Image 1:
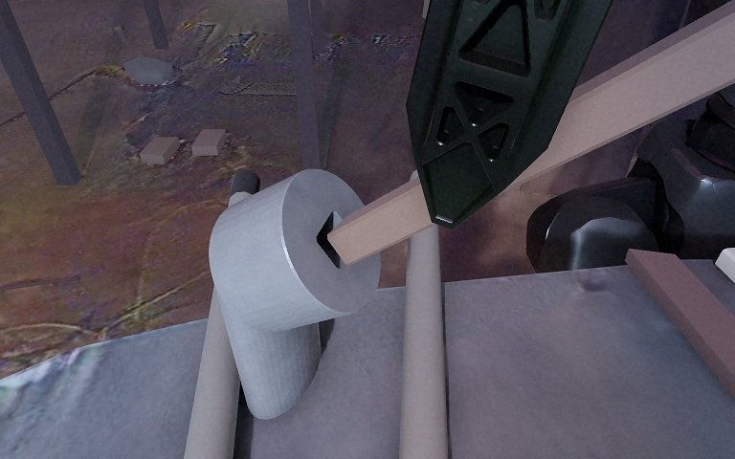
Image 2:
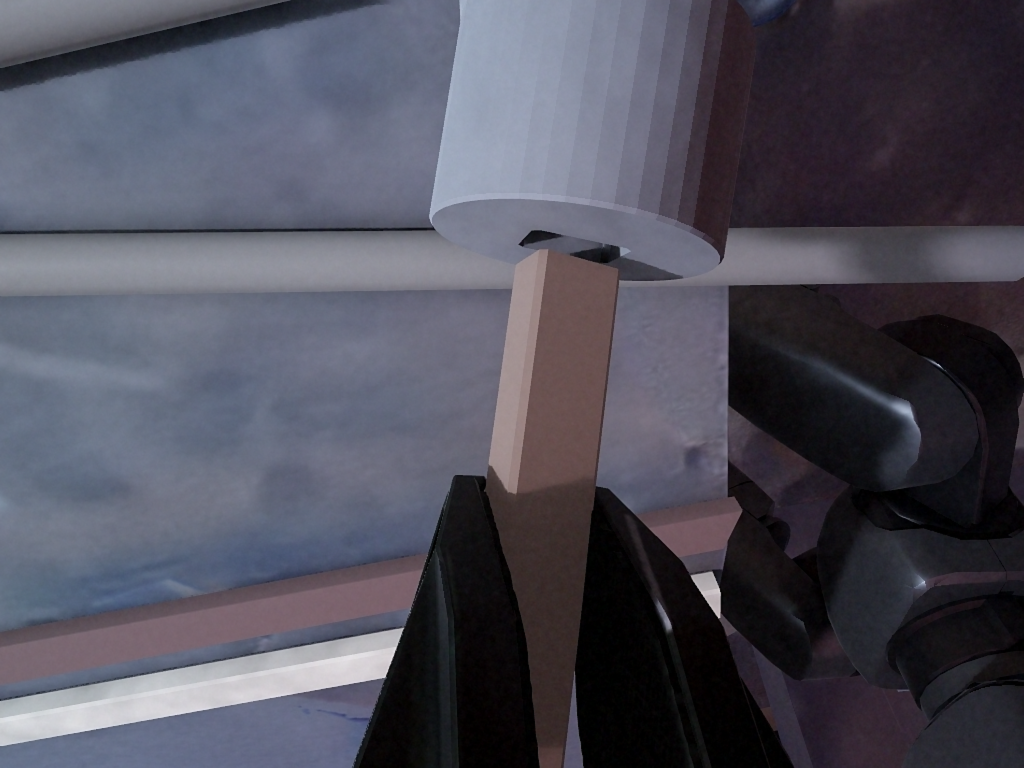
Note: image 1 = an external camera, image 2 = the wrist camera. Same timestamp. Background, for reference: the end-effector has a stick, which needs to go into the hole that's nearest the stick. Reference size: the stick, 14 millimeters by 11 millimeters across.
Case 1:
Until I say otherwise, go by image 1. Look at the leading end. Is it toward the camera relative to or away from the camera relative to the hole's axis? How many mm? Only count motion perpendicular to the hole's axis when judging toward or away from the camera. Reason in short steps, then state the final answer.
Image 1: leading end at (347, 240), hole at (336, 238)
Image 2: leading end at (567, 268), hole at (572, 247)
Let g be the gap along the axis, d the offset away from image 1's camera, and s the offset downward in image 1
s ≈ 1.6 mm
In image 1 it looks 2.9 mm out along the axis: 0.8 g + 0.6 d = 2.9
In image 2 it looks -0.3 mm across the axis (right is positive): 0.75 d - 0.66 s = -0.3
Solving: g = 2.9 mm, d = 1.0 mm
Answer: away, 1.0 mm
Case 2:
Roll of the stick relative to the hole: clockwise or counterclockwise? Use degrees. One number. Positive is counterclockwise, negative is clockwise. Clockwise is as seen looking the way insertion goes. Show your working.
Across its leading end, its midline runs from (336, 225) to (358, 255)
Matched to the hole, that would run from (335, 227) to (359, 253)
So it's rolled about 11° clockwise
Answer: -11
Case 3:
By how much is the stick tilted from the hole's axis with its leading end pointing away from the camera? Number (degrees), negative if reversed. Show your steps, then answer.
If it were straight, the stick would be seen about 54° from end-on
It's seen about 51° from end-on
Its tail end leans 54 - 51 = 3° toward the camera, so its leading end points away from the camera
Answer: +3
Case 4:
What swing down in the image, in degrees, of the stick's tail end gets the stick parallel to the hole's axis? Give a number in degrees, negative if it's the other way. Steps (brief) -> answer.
Leading end at (347, 240)
50 mm back along its center line: (494, 164)
If it were straight, that would be at (507, 184)
The difference has a component of 22.7 px up in the image
At about 4.2 px/mm, that's 22.7 / 4.2 = 5.4 mm
Its tail end leans asin(5.4 / 50) = 6° that way, so its leading end points down in the image
Answer: +6
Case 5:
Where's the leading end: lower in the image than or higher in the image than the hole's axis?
lower
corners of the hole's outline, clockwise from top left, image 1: (333, 208), (356, 238), (339, 271), (314, 239)
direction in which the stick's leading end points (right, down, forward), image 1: [-0.72, 0.37, 0.59]
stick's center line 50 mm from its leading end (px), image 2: (526, 592)
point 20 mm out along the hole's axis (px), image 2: (552, 375)
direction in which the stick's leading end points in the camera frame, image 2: [0.13, -0.98, 0.13]
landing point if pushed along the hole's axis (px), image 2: (570, 250)
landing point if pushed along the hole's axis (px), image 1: (340, 243)
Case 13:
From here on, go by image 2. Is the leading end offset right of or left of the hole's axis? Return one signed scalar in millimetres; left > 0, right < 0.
+0.3
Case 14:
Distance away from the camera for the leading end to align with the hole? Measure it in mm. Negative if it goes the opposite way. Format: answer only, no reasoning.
-1.8
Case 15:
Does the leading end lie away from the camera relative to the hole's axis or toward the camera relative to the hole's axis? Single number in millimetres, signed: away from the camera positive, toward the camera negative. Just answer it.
+1.8
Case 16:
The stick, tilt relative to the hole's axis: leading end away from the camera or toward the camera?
away
